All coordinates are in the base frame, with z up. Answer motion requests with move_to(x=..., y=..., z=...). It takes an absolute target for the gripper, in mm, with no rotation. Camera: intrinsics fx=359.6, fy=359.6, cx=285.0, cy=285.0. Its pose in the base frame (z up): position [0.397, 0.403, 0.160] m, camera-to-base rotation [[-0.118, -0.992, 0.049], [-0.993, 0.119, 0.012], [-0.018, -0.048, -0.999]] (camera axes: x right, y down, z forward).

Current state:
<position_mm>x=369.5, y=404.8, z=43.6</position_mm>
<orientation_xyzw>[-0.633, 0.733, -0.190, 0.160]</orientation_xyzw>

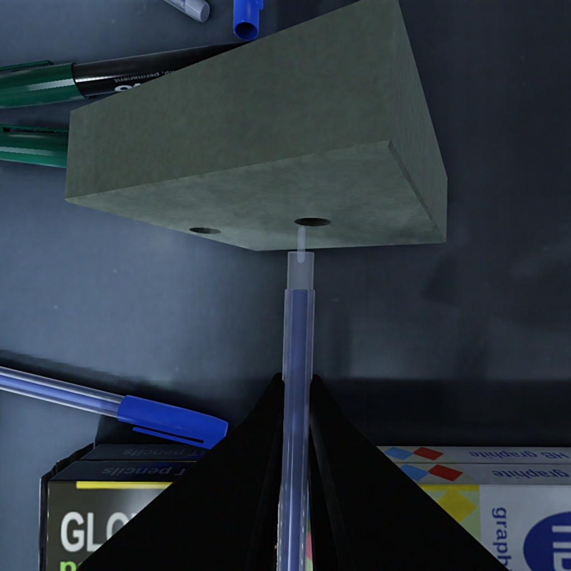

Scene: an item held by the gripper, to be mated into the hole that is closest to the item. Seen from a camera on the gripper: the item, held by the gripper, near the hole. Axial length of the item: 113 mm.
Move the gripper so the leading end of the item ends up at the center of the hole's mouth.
move_to(x=369.2, y=401.9, z=48.1)
